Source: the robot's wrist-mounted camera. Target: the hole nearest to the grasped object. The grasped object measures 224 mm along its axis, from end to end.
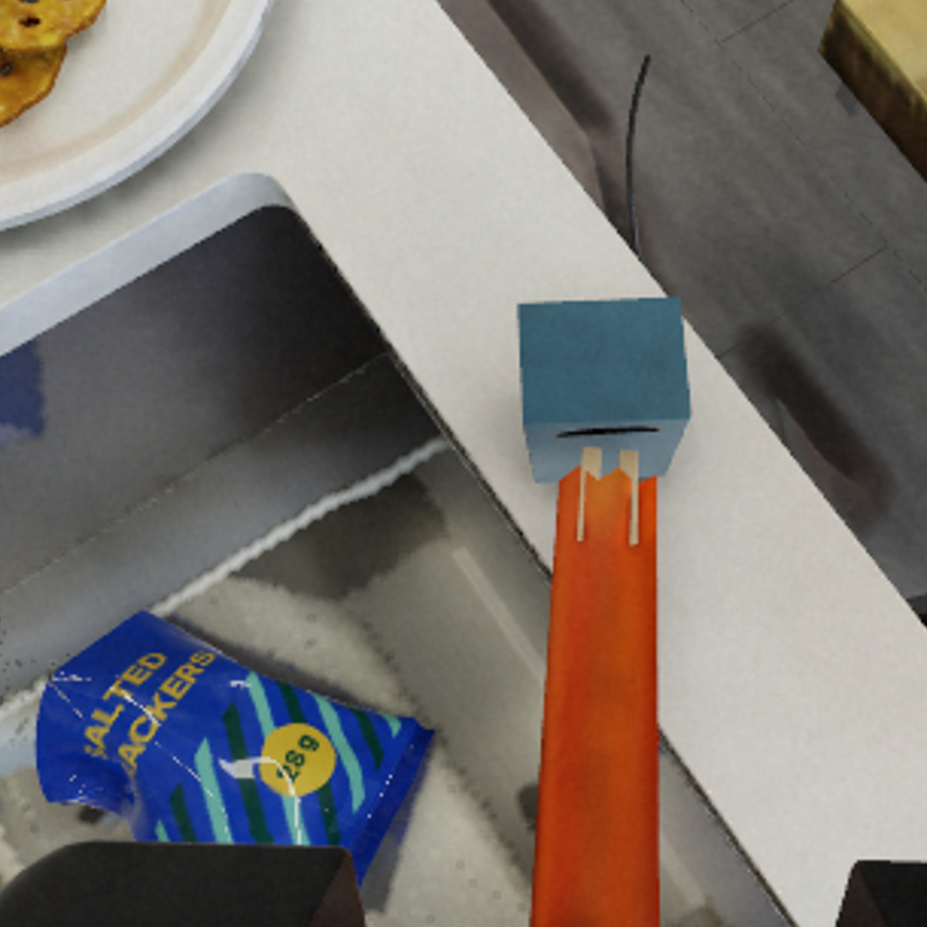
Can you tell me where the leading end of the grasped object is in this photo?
[610, 451]

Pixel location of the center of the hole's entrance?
[608, 431]

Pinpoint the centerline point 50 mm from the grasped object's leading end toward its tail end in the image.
[604, 630]

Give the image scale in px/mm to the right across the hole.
3.8

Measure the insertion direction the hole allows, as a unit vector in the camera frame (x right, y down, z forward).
[-0.07, -0.98, 0.20]

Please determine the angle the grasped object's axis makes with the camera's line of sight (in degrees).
57°

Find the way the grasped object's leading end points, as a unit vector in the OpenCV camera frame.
[0.03, -0.88, 0.47]

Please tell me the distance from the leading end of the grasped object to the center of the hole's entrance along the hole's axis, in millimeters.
4.6 mm

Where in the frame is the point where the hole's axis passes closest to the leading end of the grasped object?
[609, 447]

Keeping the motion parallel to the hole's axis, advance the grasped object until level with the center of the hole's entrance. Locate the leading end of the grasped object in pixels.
[609, 435]

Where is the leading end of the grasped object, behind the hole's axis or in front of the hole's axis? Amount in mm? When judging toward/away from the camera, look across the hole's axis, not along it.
Unclear from this view: somewhere between 5.0 mm in front and 6.0 mm behind. A closer look or another angle would help.

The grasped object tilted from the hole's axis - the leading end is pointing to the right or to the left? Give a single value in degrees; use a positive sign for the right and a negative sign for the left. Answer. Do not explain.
5

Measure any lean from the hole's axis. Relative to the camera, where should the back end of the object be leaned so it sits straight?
Away from the camera

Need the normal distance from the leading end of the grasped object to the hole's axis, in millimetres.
3.8 mm
